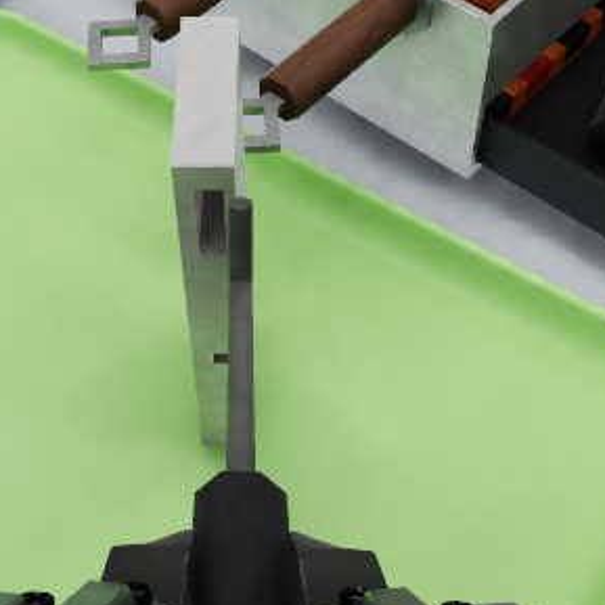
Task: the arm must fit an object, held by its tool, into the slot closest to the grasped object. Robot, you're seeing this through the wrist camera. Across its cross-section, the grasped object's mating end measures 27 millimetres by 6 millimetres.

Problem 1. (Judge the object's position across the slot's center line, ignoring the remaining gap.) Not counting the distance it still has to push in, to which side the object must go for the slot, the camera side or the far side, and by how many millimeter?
To the far side, 10.0 mm.
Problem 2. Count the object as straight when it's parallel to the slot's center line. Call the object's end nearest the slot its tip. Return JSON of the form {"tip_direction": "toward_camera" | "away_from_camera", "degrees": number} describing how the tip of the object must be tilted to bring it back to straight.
{"tip_direction": "toward_camera", "degrees": 24.6}
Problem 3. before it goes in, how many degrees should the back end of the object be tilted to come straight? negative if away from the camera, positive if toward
-24.6°
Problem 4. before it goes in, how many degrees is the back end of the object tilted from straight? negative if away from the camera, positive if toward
+24.6°
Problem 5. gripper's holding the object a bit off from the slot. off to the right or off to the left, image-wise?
to the right
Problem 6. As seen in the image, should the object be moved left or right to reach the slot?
Left
